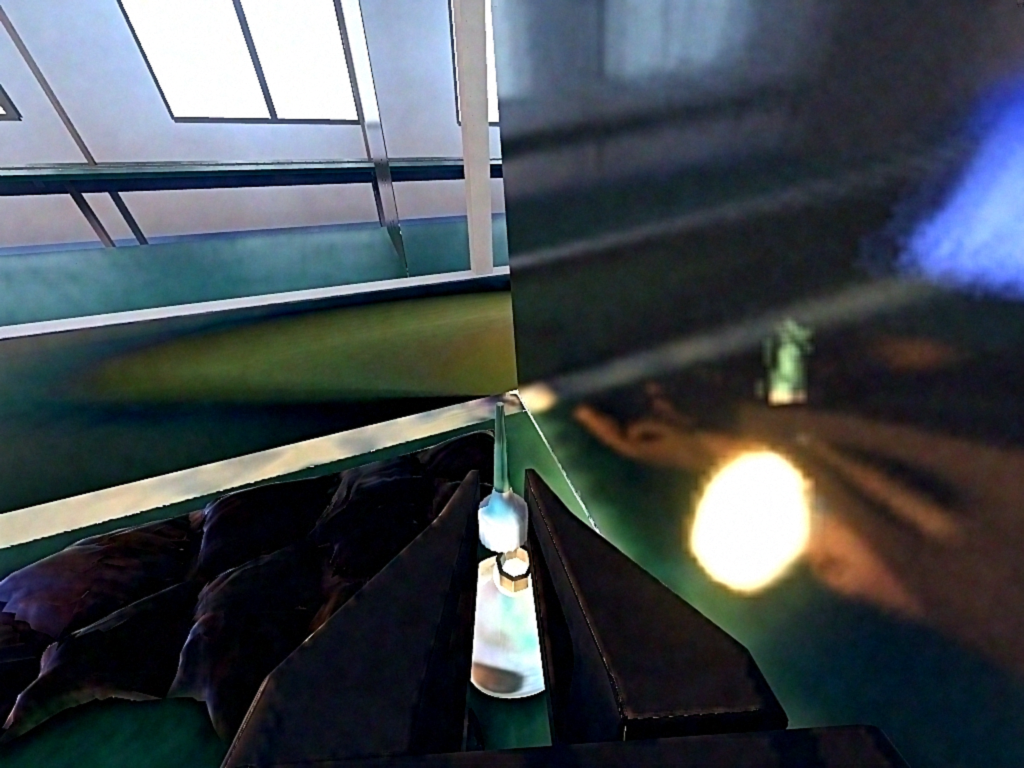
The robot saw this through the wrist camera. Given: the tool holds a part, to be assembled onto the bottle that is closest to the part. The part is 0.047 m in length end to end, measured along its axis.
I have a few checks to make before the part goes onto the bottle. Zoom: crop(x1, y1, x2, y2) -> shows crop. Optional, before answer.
crop(380, 360, 630, 610)
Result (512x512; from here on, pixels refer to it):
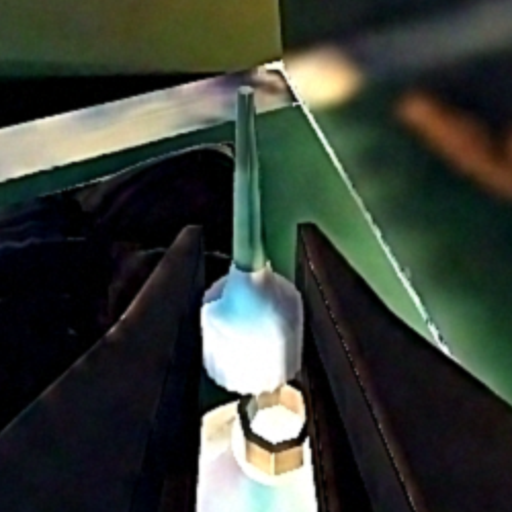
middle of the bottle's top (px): [276, 411]
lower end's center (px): [253, 352]
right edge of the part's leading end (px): [304, 351]
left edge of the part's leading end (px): [201, 353]
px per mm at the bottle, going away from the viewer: 6.6
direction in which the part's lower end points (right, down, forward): [0.01, 0.91, 0.41]
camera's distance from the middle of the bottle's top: 12.0 cm
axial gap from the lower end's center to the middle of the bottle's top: 4.0 mm
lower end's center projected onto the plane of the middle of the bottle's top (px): [253, 365]

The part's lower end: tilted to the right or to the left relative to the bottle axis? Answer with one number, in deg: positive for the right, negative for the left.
+1

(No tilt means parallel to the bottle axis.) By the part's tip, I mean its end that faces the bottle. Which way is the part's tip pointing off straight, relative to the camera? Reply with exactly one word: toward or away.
toward

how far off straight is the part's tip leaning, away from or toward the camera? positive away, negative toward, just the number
-12°

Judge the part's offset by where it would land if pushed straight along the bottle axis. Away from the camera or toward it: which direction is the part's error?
Away from the camera.

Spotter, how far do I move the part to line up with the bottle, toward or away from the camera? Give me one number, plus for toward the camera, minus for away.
+7.3 mm

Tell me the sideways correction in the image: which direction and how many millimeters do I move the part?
Right, 3.7 mm
